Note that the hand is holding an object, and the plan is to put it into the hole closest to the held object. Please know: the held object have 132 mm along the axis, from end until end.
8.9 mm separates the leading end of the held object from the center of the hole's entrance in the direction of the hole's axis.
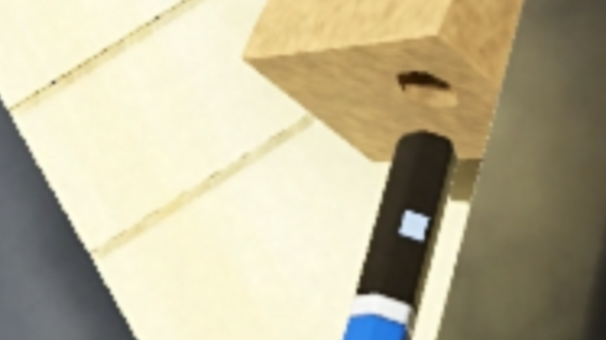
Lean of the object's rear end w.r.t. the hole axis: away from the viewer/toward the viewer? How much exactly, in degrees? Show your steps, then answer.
Leading end at [430, 138]
20 mm back along its center line: [392, 284]
If it were straight, that would be at [370, 280]
The difference has a component of 3.0 px toward the viewer
At about 2.45 px/mm, that's 3.0 / 2.45 = 1.2 mm
Its rear end leans asin(1.2 / 20) = 3° that way, so its leading end points away from the viewer
So: Toward, 3°
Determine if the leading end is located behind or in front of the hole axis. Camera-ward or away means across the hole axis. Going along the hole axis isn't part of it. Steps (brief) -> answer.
Leading end at [430, 138], hole at [427, 89]
Gap along the axis ≈ 8.9 mm
Pushed straight in, it lands at [456, 77]
Its miss has a component of 21.3 px toward the viewer
Scale that way ≈ 3.27 px/mm
Offset = 21.3 / 3.27 = 6.5 mm
So: In front
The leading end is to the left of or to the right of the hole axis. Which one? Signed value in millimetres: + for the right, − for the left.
2.8
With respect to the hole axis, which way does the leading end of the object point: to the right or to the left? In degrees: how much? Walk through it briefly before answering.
Leading end at [430, 138]
20 mm back along its center line: [392, 284]
If it were straight, that would be at [370, 280]
The difference has a component of 21.1 px to the right
At about 8.37 px/mm, that's 21.1 / 8.37 = 2.5 mm
Its rear end leans asin(2.5 / 20) = 7° that way, so its leading end points to the left
So: Left, 7°
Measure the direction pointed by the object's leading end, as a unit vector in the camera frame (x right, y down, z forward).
[0.27, -0.89, 0.36]
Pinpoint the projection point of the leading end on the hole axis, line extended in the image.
[402, 147]
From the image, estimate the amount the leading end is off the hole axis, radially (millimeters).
7.1 mm
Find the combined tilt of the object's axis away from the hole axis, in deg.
8°
